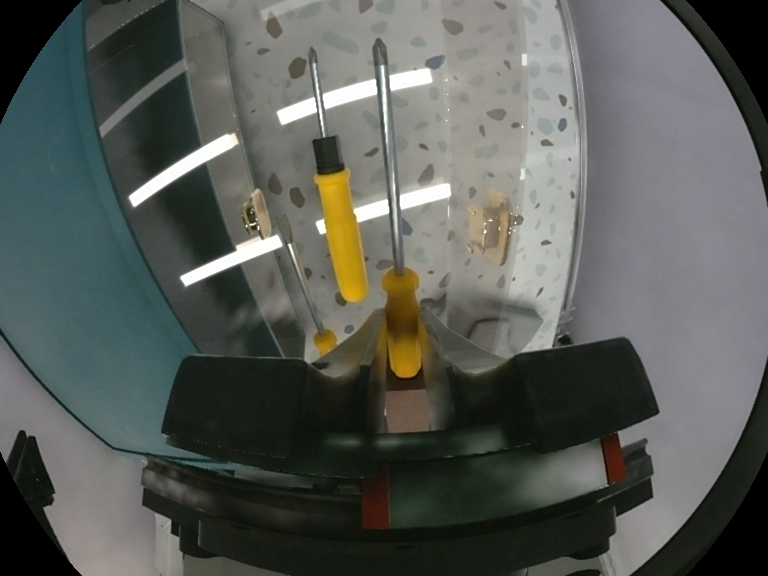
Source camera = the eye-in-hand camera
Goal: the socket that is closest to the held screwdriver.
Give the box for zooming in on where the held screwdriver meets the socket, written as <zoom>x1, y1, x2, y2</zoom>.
<zoom>340, 280, 480, 420</zoom>
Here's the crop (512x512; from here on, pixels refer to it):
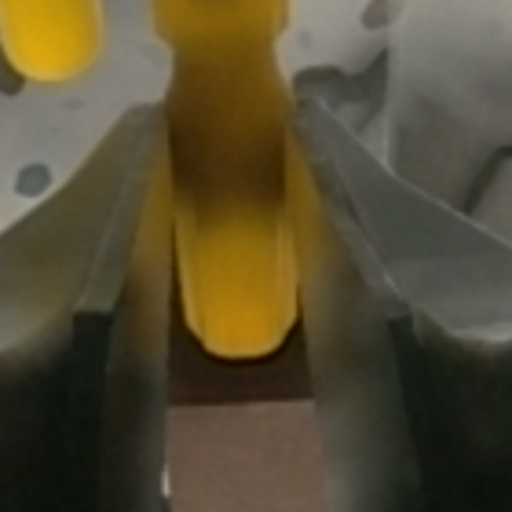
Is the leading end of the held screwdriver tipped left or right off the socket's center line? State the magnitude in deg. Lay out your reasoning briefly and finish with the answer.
Leading end at [241, 319]
50 mm back along its center line: [226, 89]
If it were straight, that would be at [234, 87]
The difference has a component of 7.7 px left
At about 7.57 px/mm, that's 7.7 / 7.57 = 1.0 mm
Its back end leans asin(1.0 / 50) = 1° that way, so its leading end points right
=> Right, 1 degree
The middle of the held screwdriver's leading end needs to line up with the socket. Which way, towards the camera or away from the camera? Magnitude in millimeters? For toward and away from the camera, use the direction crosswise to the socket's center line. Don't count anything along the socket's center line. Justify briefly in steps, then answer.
Leading end at [241, 319], socket at [243, 324]
Gap along the axis ≈ 4.9 mm
Pushed straight in, it lands at [242, 337]
Its miss has a component of 13.0 px towards the camera
Scale that way ≈ 4.67 px/mm
Offset = 13.0 / 4.67 = 2.8 mm
=> Away, 2.8 mm
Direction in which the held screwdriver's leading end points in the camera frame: [0.09, 0.80, 0.60]
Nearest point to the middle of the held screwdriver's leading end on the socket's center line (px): [242, 306]
